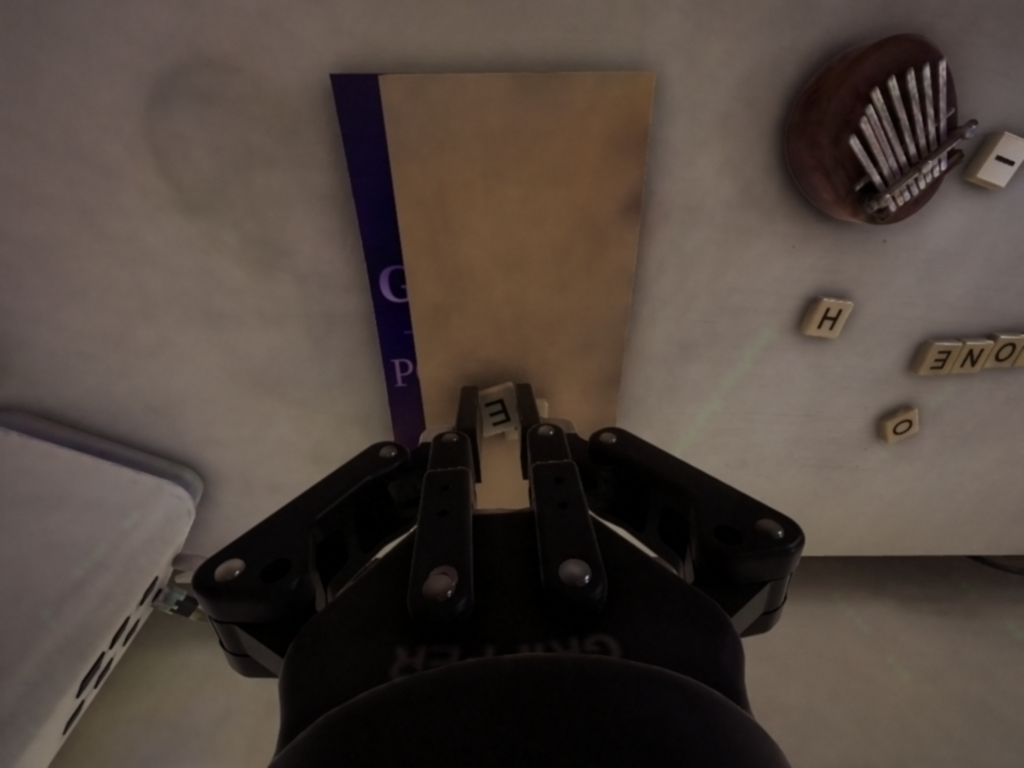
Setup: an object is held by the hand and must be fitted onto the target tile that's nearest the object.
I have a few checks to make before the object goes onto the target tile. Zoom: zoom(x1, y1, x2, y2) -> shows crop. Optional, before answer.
zoom(380, 310, 590, 520)
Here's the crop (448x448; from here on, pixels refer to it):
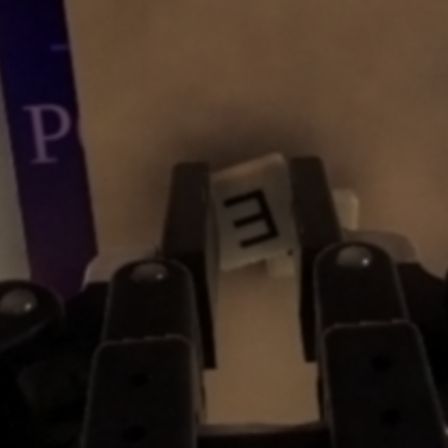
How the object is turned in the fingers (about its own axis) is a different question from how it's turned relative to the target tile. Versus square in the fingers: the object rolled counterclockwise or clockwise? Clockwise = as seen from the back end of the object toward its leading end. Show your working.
Across its leading end, its midline runs from [204, 222] to [296, 192]
Square in the fingers, that would run from [202, 210] to [298, 204]
So it's rolled about 16° counterclockwise
=> Counterclockwise
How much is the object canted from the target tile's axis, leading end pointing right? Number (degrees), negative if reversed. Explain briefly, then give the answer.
Leading end at [250, 207]
10 mm back along its center line: [252, 230]
If it were straight, that would be at [254, 234]
The difference has a component of 1.2 px left
At about 5.28 px/mm, that's 1.2 / 5.28 = 0.2 mm
Its back end leans asin(0.2 / 10) = 1° that way, so its leading end points right
=> 1
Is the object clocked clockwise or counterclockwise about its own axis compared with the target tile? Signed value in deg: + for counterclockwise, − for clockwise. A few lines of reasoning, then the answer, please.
Across its leading end, its midline runs from [204, 222] to [296, 192]
Matched to the target tile, that would run from [202, 209] to [298, 204]
So it's rolled about 17° counterclockwise
=> 17
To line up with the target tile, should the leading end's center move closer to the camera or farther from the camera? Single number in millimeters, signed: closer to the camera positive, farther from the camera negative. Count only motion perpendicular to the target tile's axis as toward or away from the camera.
-13.5
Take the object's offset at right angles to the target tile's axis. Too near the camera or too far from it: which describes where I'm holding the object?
Too near the camera.
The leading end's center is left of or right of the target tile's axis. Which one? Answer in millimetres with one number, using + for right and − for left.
-11.4
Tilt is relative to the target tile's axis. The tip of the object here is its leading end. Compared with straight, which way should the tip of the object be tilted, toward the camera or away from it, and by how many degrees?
Toward the camera, 6°
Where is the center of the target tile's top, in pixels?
[312, 238]
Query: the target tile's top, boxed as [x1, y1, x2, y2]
[265, 195, 359, 279]
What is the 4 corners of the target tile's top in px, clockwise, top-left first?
[265, 202], [359, 195], [357, 273], [268, 279]
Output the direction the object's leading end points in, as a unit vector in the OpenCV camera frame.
[-0.06, -0.38, 0.92]
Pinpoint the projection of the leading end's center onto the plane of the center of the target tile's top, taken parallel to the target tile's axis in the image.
[248, 194]
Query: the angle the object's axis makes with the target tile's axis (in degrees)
6
